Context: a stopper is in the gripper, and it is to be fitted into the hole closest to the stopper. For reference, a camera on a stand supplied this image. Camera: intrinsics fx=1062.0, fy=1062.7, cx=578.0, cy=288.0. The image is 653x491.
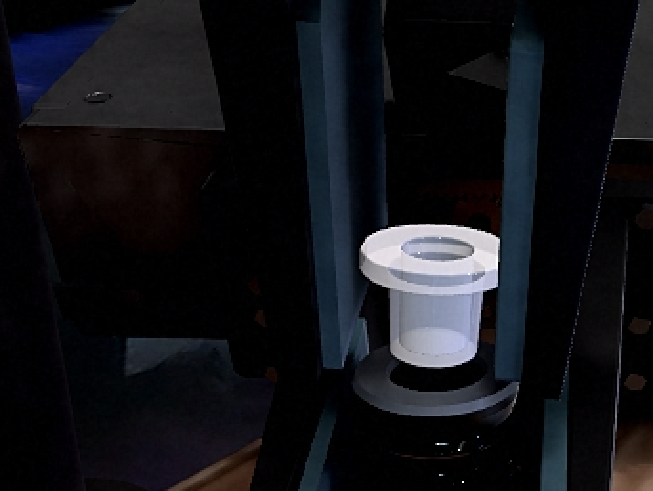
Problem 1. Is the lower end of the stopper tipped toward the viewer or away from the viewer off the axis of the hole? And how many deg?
0°
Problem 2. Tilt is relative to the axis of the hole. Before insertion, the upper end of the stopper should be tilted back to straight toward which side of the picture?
Left
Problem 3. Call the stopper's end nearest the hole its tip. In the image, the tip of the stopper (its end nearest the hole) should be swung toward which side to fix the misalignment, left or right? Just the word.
right
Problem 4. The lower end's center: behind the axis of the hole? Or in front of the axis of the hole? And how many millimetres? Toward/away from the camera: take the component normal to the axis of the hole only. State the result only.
behind, 1.8 mm
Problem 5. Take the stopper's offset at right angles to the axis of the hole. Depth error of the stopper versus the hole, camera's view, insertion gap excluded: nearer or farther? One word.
farther
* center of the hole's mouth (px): [437, 368]
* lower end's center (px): [433, 349]
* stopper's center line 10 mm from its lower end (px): [436, 268]
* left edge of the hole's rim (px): [388, 370]
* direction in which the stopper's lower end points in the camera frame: [-0.08, 0.93, 0.36]
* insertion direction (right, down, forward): [-0.03, 0.93, 0.37]
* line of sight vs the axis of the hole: 64°
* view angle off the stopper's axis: 65°
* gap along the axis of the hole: 1.7 mm
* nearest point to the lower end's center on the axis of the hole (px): [436, 355]
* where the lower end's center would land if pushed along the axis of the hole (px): [434, 362]
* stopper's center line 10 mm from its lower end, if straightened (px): [431, 268]
